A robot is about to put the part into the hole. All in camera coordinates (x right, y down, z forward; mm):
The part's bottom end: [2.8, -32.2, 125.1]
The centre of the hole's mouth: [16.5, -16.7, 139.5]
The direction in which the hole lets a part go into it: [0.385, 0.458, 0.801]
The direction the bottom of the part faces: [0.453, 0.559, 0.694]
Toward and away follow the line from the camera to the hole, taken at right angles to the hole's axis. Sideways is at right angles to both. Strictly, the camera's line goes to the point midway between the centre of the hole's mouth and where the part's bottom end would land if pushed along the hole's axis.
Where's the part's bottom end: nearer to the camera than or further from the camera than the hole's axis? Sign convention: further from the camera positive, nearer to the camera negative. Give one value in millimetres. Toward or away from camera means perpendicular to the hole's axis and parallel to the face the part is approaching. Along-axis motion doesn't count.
7.5

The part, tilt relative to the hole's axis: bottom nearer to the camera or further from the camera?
Nearer

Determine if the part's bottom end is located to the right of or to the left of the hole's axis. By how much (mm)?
2.5 mm left

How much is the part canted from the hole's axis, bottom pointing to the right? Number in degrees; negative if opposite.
2
